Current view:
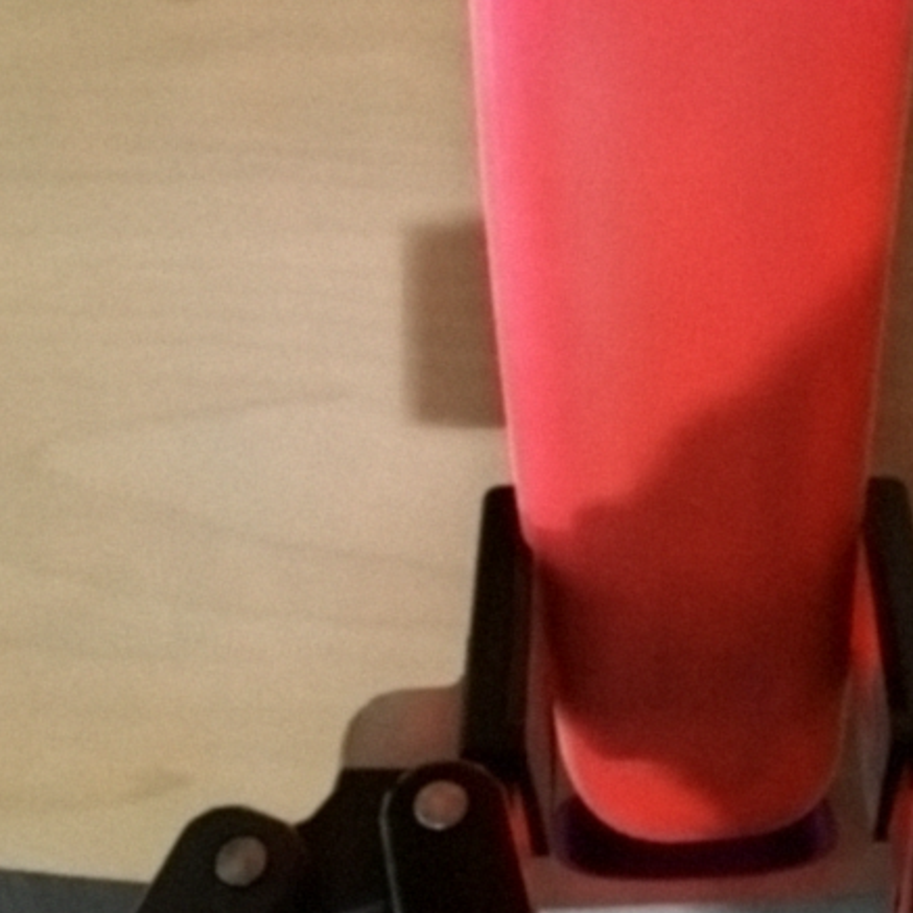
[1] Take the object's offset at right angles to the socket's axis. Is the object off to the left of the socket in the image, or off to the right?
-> It's off to the right.

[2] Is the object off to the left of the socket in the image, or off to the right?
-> It's off to the right.

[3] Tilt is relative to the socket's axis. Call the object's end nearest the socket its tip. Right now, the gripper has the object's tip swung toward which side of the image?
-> Right

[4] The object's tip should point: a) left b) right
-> a

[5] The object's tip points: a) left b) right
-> b

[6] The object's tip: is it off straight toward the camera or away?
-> Away, by 4°.

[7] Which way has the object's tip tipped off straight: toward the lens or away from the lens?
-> Away from the lens, by 4°.
